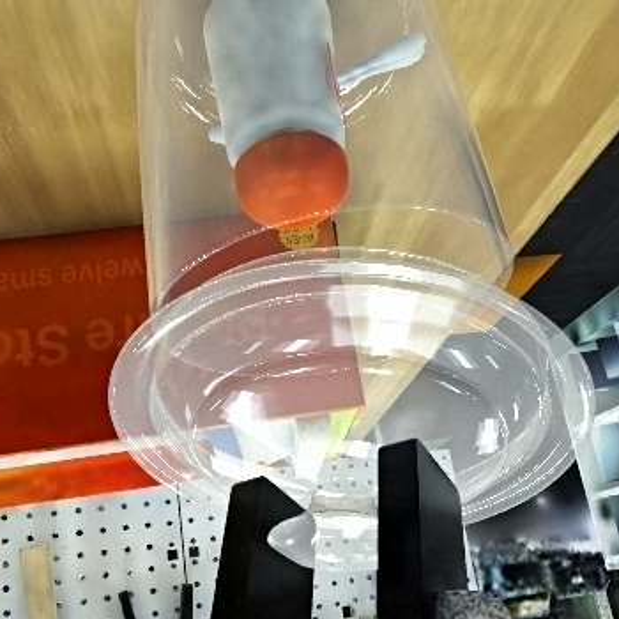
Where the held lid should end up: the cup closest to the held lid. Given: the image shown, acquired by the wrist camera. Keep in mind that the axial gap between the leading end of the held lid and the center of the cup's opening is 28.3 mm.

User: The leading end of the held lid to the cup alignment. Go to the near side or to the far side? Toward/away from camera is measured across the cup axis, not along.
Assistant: far side

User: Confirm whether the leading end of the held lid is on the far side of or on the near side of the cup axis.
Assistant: near side

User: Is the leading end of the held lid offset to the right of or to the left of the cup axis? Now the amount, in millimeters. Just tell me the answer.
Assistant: 0.5 mm left

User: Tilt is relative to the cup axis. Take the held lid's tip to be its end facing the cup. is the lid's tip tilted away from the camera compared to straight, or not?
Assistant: yes

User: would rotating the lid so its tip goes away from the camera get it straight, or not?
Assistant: no

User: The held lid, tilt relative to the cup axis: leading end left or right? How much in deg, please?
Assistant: 9° right

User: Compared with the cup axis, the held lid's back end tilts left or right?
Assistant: left

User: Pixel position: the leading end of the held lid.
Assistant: x=346, y=402

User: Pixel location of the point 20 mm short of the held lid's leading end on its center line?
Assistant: x=343, y=485

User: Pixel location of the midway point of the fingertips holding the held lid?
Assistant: x=341, y=487

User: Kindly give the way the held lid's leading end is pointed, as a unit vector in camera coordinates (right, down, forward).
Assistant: [0.05, -0.83, 0.56]

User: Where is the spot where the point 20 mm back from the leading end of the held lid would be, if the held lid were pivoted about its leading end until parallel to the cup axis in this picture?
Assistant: x=362, y=494
